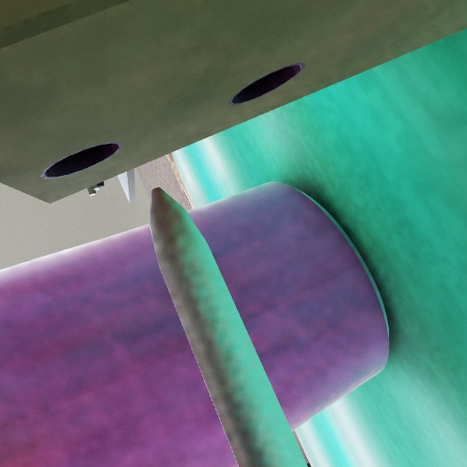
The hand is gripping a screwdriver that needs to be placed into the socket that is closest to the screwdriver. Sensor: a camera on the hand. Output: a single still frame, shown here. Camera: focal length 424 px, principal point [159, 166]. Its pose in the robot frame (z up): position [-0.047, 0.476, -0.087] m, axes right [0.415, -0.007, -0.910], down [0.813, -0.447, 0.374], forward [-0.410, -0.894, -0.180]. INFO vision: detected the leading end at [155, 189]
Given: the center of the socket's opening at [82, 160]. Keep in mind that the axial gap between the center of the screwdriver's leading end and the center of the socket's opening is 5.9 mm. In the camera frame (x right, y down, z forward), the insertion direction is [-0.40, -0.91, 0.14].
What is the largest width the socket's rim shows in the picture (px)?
79 px
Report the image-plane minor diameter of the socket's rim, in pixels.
18 px
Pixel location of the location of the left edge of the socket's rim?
[45, 176]
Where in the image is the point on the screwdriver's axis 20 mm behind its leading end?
[230, 368]
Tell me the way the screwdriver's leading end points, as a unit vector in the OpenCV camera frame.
[-0.37, -0.86, 0.36]
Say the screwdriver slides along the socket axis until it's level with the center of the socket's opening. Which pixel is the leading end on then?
[135, 143]
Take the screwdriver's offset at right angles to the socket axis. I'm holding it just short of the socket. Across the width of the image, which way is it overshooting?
To the right.
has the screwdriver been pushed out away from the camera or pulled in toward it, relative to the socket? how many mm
pushed out away from the camera, 2.4 mm
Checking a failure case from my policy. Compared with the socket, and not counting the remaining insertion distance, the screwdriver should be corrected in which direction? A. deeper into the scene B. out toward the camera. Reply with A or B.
B
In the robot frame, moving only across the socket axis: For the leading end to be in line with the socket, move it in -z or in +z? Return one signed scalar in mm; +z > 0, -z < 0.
6.4
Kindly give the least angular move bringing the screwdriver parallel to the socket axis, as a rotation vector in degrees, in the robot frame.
[1, 3, -13]
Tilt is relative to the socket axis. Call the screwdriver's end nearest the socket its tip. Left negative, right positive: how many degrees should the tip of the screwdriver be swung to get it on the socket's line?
-2°
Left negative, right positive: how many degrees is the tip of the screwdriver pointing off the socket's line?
2°
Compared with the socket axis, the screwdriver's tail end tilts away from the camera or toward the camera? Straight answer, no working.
toward
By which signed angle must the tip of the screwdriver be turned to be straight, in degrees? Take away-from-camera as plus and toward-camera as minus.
-13°
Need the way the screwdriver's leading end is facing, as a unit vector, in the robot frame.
[-1.00, 0.06, -0.05]
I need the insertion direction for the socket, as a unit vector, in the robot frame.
[-0.96, 0.28, 0.00]
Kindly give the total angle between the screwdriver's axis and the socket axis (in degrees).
13°
